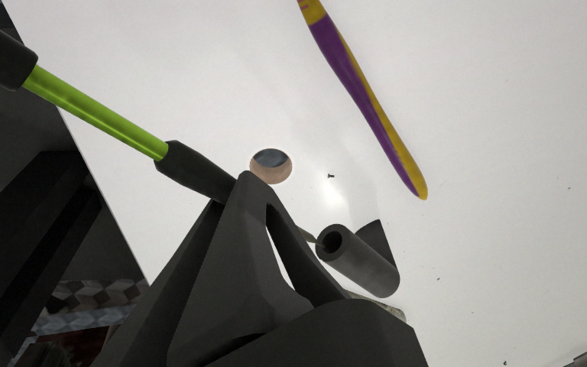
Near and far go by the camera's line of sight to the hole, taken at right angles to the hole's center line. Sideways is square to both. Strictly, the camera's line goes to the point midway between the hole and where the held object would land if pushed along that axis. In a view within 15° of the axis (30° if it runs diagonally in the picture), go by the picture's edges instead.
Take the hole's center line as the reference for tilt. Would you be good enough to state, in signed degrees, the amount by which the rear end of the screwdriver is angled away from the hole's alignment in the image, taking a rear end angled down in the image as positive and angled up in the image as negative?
+3°

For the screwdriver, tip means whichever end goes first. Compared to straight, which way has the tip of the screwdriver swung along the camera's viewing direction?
Away from the camera

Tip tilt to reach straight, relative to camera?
5° toward the camera.

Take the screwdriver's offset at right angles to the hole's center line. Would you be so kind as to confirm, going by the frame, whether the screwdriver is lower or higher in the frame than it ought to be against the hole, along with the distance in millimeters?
Lower, 3.4 mm
